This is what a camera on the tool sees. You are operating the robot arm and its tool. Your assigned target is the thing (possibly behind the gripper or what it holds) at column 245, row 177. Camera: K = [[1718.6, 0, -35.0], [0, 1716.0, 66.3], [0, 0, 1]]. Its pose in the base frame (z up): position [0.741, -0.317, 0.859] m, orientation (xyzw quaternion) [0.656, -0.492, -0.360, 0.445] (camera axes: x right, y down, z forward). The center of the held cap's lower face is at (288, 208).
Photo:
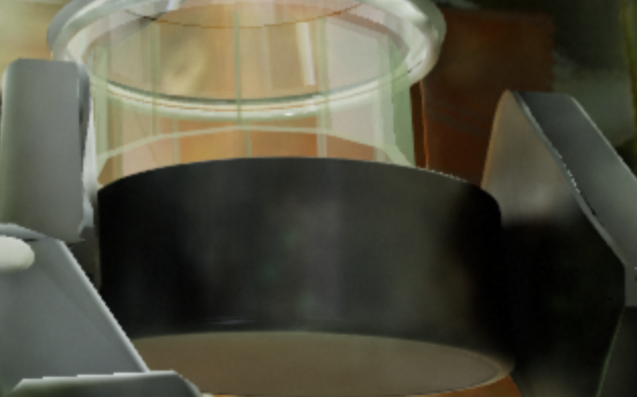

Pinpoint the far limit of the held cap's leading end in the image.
(287, 252)
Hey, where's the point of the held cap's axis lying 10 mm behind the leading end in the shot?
(290, 313)
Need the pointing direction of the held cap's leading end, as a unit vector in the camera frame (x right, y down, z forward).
[0.04, -0.95, 0.31]
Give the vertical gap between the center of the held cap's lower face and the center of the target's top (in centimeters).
0.63
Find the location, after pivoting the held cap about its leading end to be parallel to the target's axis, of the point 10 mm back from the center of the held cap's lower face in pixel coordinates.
(291, 312)
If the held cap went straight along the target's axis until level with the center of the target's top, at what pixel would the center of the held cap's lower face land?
(286, 145)
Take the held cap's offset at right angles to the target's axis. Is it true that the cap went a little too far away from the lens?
No
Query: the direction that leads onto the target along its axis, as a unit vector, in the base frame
[0.00, 0.00, -1.00]
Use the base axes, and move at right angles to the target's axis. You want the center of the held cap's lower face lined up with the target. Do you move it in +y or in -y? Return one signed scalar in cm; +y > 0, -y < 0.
-0.08
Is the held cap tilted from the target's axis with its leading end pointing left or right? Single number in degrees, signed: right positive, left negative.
0.6
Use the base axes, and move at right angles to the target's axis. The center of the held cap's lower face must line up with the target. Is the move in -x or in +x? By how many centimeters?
1.15 cm -x
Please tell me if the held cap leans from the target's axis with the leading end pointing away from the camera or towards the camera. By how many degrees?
1.7 deg towards
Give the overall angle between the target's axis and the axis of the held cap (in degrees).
1.8
